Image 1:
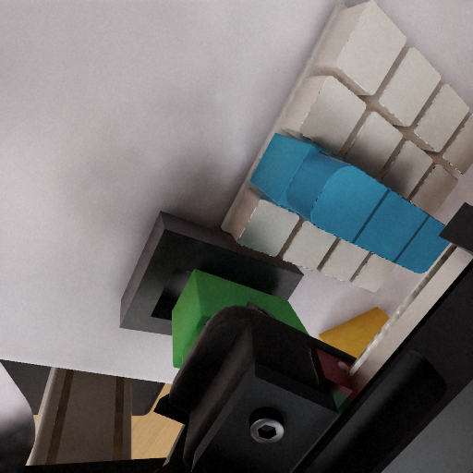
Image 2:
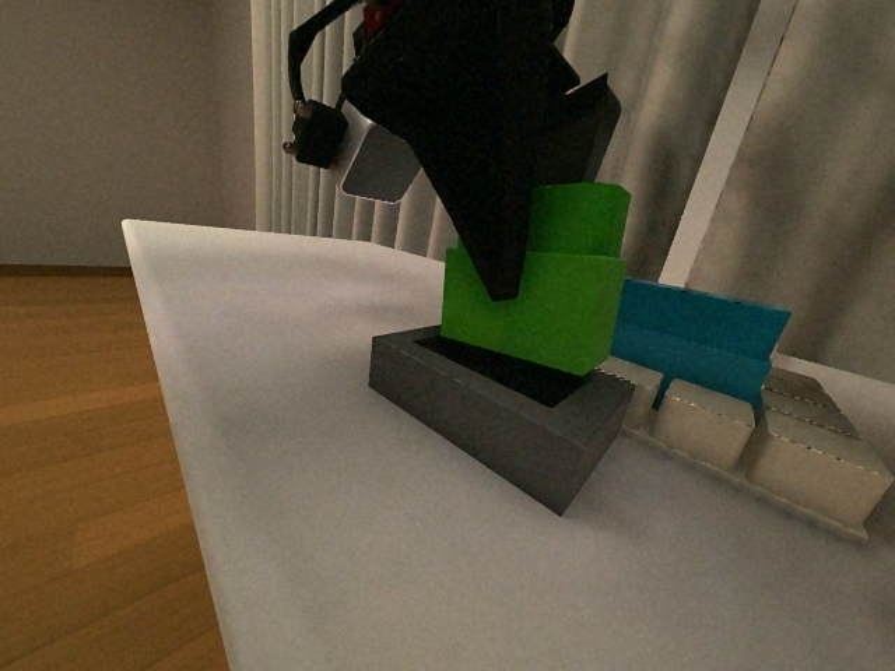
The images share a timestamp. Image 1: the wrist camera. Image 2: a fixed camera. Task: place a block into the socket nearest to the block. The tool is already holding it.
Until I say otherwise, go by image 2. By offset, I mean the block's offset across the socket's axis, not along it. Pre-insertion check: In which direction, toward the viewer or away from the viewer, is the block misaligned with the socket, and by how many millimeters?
Away from the viewer, 2.7 mm

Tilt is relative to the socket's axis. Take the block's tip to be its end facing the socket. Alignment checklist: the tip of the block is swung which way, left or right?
right

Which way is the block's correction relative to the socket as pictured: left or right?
Left

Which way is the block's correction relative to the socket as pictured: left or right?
Left

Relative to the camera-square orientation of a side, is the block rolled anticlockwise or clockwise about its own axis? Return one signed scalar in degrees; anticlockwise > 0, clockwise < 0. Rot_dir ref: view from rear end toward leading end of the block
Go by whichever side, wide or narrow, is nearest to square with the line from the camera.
-27

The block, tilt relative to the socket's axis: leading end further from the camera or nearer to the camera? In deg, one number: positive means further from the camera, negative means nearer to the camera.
-3

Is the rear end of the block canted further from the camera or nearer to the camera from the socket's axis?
Further
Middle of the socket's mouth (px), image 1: [215, 304]
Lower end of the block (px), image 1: [232, 306]
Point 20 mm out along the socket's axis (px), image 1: [224, 328]
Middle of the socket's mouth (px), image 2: [494, 360]
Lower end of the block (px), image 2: [518, 346]
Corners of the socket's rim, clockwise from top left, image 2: [411, 341], [459, 330], [586, 382], [551, 409]
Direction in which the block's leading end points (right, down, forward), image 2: [-0.07, 0.97, 0.24]
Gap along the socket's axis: 7.5 mm
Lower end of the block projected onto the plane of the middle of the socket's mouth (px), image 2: [514, 363]
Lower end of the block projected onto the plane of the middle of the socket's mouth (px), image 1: [228, 298]

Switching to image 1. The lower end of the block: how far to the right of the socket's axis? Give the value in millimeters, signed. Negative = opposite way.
8.7

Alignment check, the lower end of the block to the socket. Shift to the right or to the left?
Left
